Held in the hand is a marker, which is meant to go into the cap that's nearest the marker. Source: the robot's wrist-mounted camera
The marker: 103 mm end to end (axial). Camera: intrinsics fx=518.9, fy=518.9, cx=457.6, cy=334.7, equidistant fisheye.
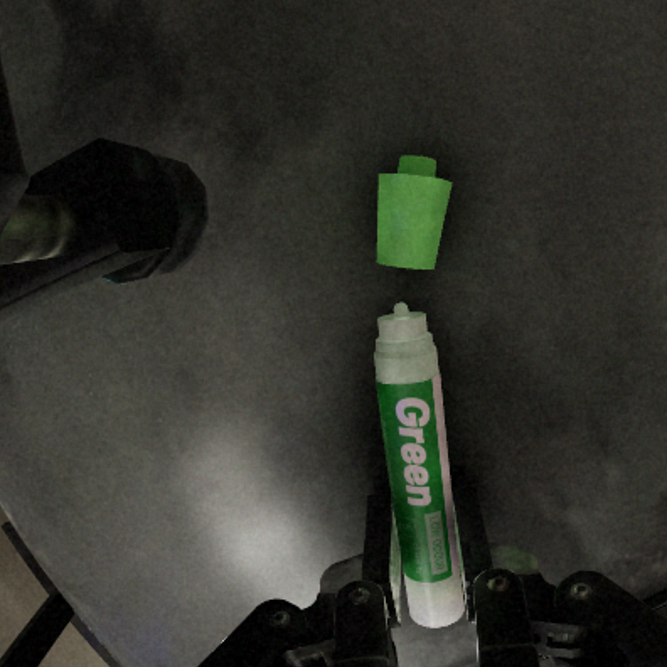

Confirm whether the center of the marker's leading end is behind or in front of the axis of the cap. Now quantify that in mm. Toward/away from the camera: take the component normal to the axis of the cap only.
Hard to tell from this view: probably between 17.0 mm in front and 4.0 mm behind. A closer look or another angle would help.
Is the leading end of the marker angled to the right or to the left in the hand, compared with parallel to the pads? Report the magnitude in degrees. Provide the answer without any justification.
Left, 0.5°
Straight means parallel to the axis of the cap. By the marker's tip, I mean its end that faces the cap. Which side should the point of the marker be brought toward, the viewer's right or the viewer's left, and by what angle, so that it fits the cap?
The viewer's right, 11.6°
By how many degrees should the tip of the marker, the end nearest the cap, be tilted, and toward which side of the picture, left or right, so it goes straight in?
11.6° to the right
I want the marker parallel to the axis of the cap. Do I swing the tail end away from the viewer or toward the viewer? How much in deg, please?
Away, 2.3°
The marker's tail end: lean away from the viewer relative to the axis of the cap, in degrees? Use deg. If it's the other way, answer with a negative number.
-2.3
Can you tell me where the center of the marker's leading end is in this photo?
(400, 302)
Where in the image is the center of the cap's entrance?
(405, 265)
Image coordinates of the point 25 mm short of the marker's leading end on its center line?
(409, 392)
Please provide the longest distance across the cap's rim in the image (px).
53 px
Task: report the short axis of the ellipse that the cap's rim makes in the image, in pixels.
5 px
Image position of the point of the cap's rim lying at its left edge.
(379, 262)
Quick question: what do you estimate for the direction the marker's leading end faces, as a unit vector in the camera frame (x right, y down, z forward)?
[-0.08, -0.98, -0.19]
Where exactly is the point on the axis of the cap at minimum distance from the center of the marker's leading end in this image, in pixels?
(401, 302)
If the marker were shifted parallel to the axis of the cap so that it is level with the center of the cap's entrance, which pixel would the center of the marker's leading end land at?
(404, 264)
